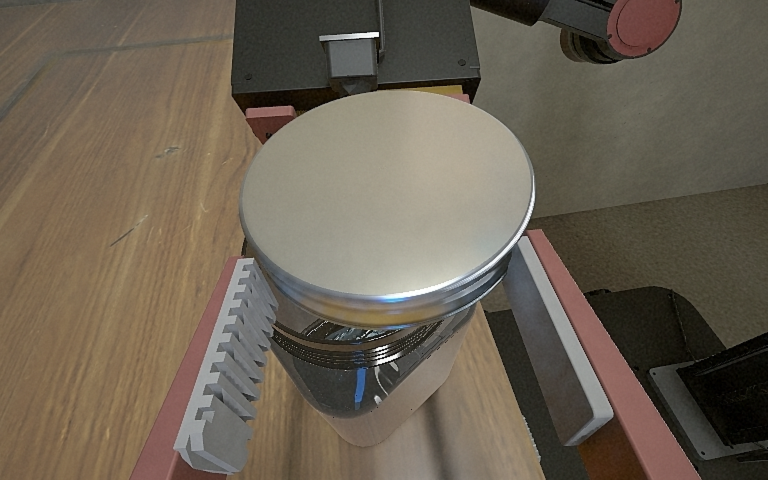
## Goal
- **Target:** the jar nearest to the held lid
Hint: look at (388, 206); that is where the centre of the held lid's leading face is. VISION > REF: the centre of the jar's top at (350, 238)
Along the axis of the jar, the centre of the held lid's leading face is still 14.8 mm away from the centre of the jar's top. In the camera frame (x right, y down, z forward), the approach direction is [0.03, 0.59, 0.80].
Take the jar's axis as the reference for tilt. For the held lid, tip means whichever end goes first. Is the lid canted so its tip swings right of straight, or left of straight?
Right
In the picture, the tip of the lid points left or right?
right
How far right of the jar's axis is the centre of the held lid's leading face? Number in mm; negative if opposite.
13.9
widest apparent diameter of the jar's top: 221 px
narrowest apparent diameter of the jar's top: 178 px
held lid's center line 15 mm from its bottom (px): (385, 170)
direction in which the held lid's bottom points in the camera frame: [0.08, 0.59, 0.80]
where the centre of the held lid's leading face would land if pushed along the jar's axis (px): (389, 234)
